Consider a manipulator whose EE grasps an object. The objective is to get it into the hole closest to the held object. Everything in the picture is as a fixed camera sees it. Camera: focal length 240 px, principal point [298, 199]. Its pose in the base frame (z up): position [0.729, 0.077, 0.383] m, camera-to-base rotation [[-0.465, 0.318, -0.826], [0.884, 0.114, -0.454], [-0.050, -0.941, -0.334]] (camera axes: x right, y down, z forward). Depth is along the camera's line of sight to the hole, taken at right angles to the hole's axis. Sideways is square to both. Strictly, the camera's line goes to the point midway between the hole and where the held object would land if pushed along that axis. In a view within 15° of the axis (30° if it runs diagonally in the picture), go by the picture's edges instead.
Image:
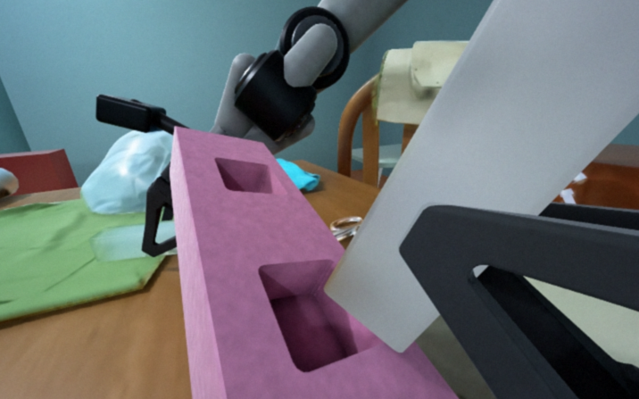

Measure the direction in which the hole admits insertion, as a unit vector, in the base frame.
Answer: [0.03, -0.43, -0.90]
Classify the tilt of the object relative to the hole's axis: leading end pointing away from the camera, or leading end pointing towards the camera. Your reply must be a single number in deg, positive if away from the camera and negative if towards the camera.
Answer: -1
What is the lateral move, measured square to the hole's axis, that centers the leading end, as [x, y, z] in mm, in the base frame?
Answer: [12.2, -12.5, 6.4]
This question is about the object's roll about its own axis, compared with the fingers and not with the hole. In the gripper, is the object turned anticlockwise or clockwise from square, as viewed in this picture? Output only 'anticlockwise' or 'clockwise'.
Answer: anticlockwise
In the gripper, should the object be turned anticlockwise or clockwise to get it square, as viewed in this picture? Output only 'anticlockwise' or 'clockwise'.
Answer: clockwise
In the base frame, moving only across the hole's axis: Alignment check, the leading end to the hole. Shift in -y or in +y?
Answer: -y
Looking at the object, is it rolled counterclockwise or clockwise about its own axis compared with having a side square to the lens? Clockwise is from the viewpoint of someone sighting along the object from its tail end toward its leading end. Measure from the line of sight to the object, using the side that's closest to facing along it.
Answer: counterclockwise
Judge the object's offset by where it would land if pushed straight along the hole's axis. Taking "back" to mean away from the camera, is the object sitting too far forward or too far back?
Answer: too far back
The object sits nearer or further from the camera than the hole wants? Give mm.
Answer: Further, 14.0 mm.
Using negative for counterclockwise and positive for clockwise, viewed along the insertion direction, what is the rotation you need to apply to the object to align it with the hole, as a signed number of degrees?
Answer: +27°
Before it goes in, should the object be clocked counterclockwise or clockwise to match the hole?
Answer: clockwise
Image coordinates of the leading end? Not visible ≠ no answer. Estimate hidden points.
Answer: [372, 297]
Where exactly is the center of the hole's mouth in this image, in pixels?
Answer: [320, 301]
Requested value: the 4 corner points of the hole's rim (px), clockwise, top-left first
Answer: [255, 266], [332, 257], [389, 340], [299, 379]
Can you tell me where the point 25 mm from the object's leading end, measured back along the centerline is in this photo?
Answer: [412, 242]
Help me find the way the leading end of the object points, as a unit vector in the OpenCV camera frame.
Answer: [-0.34, 0.83, 0.44]
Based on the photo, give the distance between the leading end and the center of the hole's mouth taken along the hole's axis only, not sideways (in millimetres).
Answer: 3.5
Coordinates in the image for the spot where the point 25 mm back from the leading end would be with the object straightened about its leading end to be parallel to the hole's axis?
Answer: [415, 244]
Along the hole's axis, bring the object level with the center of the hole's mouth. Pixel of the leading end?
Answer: [367, 304]
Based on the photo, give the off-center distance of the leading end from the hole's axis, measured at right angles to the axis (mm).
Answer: 18.6
